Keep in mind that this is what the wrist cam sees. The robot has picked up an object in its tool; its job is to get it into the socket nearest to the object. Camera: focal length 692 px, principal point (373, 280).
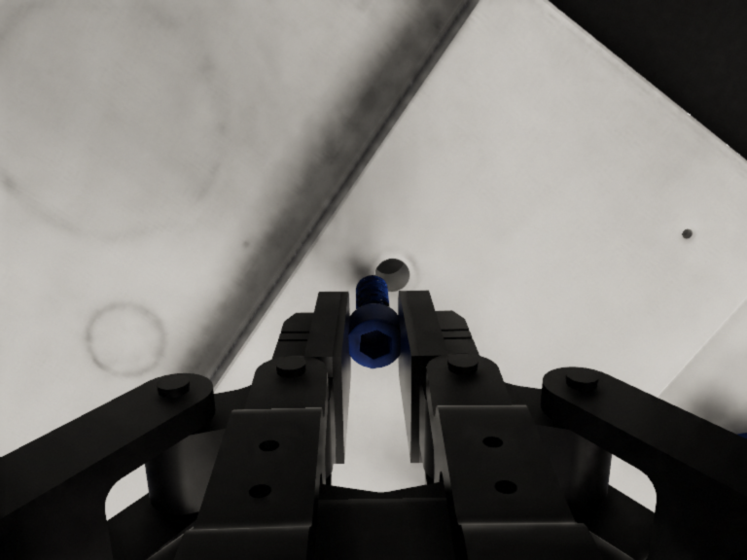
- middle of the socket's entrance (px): (392, 275)
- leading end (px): (371, 288)
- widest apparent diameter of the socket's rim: 34 px
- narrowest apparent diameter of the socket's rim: 32 px
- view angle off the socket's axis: 19°
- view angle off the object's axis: 26°
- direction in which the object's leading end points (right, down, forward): [-0.03, -0.43, 0.90]
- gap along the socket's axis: 4.1 mm
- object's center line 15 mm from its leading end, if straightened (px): (374, 310)
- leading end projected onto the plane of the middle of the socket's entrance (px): (371, 283)
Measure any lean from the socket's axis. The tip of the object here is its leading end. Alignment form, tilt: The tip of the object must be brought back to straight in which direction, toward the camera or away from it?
The tip must be brought back 6° away from the camera.
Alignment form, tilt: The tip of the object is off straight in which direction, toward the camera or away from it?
The tip is off straight by 6° toward the camera.
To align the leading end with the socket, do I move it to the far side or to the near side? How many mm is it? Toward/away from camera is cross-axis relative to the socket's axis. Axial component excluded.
near side, 1.2 mm
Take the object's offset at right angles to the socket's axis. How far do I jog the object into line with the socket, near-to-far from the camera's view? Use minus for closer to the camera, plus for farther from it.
-1.2 mm
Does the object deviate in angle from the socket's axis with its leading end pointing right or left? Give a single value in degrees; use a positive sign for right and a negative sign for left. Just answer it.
2
